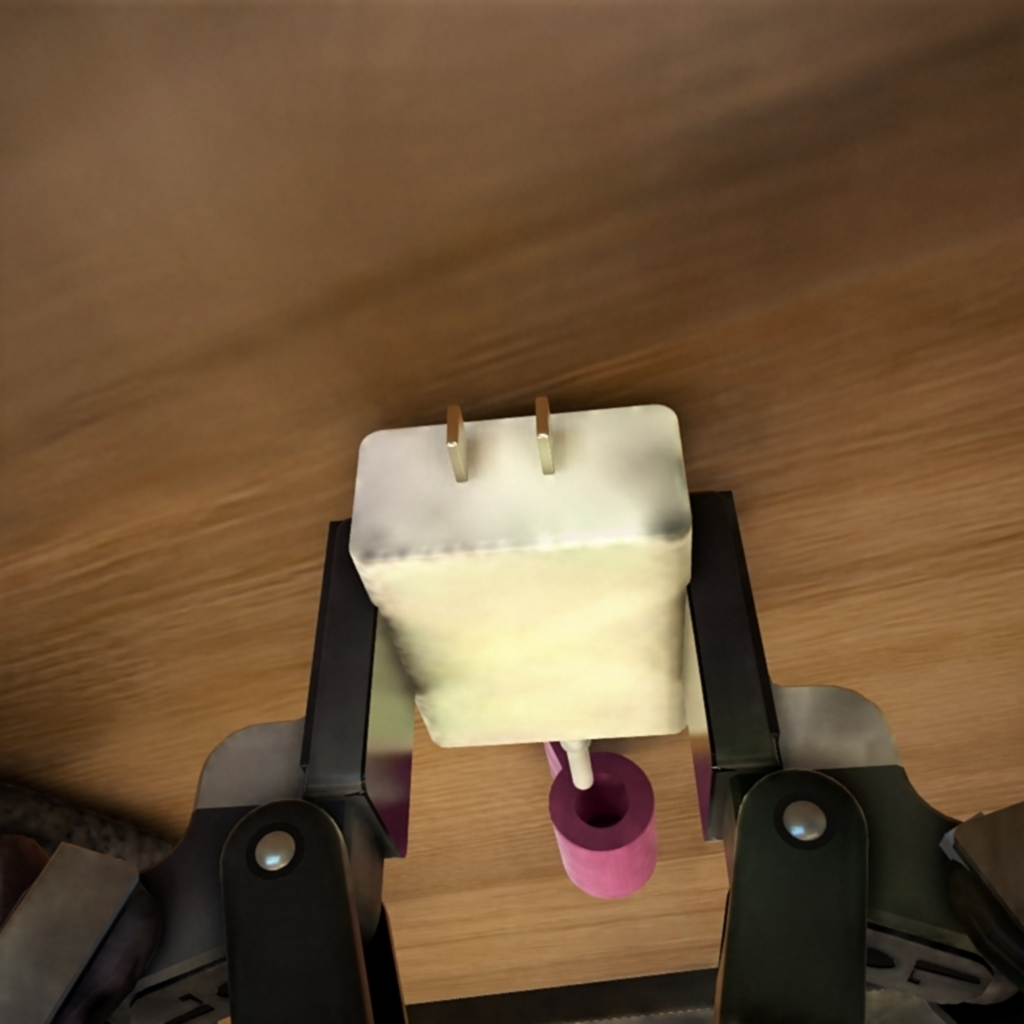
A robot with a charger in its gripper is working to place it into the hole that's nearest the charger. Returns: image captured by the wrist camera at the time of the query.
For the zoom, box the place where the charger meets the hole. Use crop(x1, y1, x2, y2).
crop(490, 720, 660, 890)
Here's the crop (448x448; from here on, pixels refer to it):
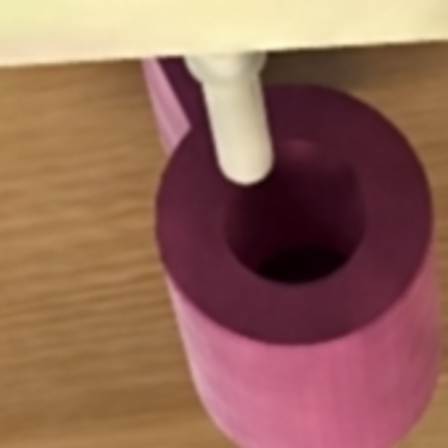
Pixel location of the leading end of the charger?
x=245, y=157
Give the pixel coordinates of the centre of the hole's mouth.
x=292, y=210
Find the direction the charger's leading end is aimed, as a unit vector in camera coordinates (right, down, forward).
[0.13, 0.61, 0.79]
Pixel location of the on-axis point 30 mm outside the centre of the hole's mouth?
x=260, y=17
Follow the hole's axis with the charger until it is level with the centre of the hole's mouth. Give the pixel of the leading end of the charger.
x=251, y=185
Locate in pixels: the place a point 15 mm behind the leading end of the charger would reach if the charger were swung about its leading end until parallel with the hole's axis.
x=227, y=62
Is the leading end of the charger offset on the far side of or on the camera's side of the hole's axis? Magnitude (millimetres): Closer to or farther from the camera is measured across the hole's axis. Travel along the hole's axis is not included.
2.3 mm to the far side
